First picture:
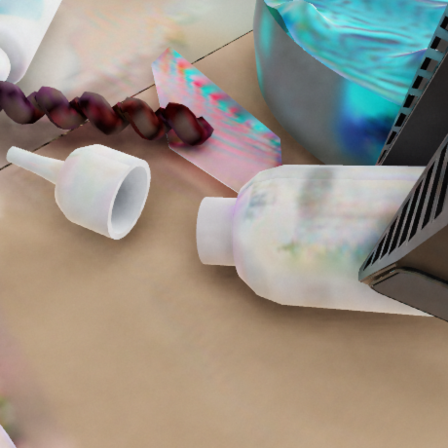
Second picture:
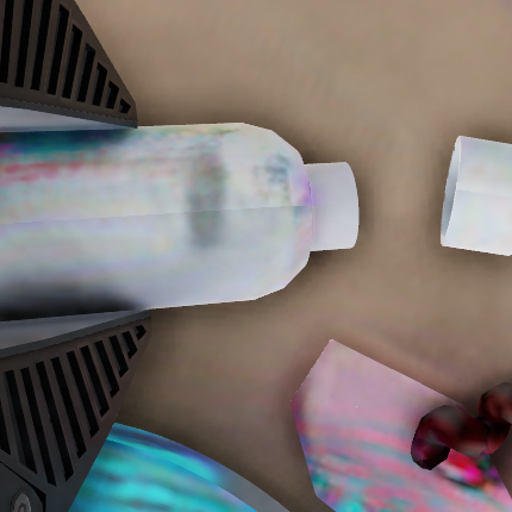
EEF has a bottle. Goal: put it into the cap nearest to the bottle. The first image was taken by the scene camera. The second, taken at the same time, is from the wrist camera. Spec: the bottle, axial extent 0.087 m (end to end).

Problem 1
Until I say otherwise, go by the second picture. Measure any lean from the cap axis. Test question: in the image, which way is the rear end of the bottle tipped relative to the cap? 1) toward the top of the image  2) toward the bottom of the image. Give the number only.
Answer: 2
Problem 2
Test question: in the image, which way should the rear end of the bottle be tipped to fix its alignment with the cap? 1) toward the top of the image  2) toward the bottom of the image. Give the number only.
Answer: 1
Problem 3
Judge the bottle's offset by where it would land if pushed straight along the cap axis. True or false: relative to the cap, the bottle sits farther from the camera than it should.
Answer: True
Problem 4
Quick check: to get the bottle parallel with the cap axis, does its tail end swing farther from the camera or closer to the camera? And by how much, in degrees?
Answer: 13° farther
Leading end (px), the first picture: (205, 230)
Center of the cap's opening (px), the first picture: (129, 199)
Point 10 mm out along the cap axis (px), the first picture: (167, 214)
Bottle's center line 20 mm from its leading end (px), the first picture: (292, 234)
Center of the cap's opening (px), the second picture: (450, 190)
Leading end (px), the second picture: (347, 205)
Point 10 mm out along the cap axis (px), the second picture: (395, 181)
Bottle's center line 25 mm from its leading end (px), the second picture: (206, 214)
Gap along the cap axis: 17.5 mm
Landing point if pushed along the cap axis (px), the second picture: (443, 220)
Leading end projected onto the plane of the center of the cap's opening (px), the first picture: (140, 205)
